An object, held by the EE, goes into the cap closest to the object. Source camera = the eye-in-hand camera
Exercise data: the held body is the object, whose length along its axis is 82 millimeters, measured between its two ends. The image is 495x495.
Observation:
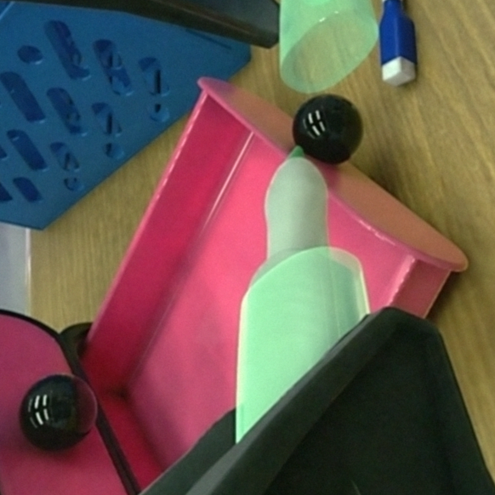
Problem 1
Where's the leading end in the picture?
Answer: (293, 151)
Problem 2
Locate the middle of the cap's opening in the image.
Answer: (328, 53)
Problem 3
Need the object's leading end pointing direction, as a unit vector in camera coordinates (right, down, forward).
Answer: [-0.05, -0.71, 0.70]
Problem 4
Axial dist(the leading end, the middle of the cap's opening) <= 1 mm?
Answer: no
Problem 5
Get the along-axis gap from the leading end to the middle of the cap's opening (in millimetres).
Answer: 21.3
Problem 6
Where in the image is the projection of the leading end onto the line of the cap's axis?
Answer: (337, 121)
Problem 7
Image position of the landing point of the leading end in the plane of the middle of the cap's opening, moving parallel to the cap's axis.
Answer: (288, 83)
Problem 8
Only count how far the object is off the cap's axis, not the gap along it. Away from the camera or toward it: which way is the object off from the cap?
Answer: away
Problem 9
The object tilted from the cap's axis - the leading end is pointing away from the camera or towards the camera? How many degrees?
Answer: 1° away
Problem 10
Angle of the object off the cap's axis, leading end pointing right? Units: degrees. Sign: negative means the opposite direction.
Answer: 1
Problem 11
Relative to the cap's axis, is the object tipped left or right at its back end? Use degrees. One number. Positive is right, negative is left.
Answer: -1
